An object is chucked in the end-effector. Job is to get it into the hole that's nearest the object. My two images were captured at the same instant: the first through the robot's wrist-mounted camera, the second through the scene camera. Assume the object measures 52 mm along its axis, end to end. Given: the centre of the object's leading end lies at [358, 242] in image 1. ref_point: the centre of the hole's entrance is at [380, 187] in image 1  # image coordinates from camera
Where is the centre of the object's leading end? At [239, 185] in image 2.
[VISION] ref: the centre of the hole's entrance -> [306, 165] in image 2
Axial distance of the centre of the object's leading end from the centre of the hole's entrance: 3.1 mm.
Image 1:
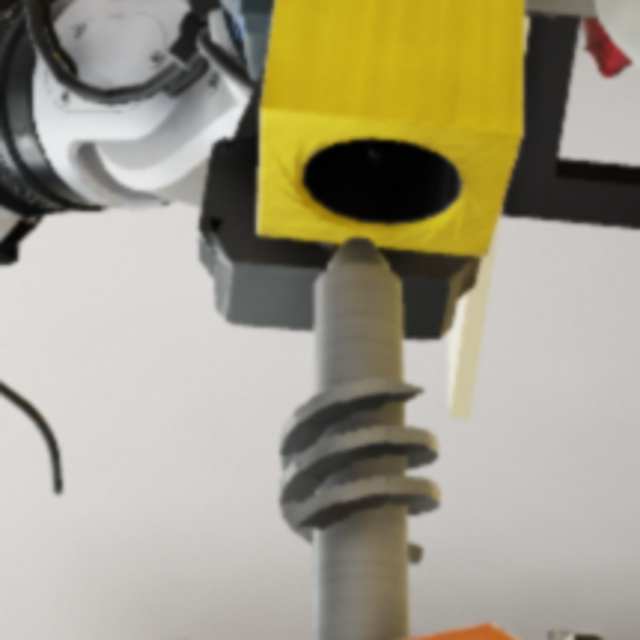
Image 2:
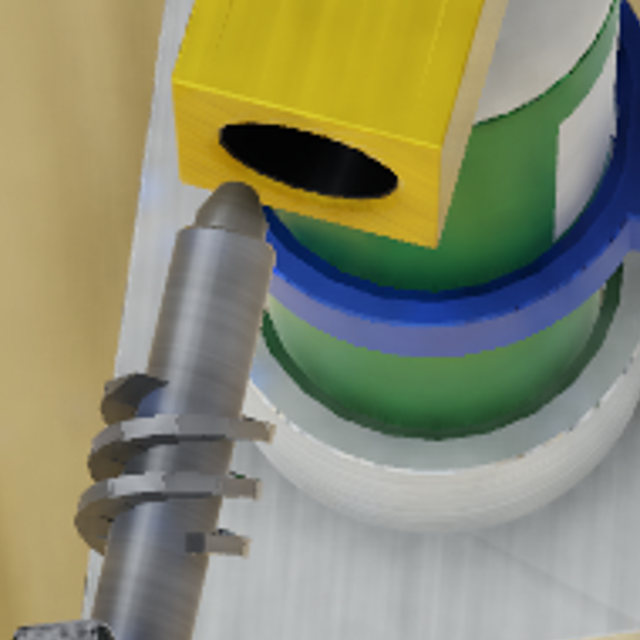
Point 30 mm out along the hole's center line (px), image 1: [358, 541]
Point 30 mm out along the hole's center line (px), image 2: [183, 570]
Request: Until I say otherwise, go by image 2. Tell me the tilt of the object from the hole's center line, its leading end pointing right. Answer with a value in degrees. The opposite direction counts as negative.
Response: -4
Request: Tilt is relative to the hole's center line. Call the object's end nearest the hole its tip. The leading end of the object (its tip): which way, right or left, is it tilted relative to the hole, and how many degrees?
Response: Left, 4°
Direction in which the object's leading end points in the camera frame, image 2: [0.21, -0.95, 0.25]
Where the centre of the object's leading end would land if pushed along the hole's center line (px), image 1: [360, 210]
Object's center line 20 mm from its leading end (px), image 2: [177, 464]
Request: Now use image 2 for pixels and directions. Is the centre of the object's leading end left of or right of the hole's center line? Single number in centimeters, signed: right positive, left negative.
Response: -0.40
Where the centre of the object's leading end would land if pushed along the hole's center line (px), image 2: [252, 144]
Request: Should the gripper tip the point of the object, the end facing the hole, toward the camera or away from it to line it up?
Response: Away from it
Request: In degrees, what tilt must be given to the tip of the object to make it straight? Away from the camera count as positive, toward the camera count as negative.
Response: +3°
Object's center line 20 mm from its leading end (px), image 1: [359, 463]
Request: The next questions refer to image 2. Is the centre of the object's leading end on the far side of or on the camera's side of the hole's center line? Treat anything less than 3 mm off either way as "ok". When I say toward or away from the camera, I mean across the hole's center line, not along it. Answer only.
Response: ok
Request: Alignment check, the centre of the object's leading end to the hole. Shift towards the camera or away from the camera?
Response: Away
